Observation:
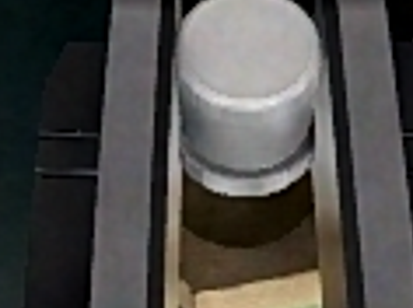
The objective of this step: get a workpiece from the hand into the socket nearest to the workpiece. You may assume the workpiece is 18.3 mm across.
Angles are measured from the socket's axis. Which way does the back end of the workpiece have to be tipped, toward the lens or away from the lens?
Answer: Toward the lens
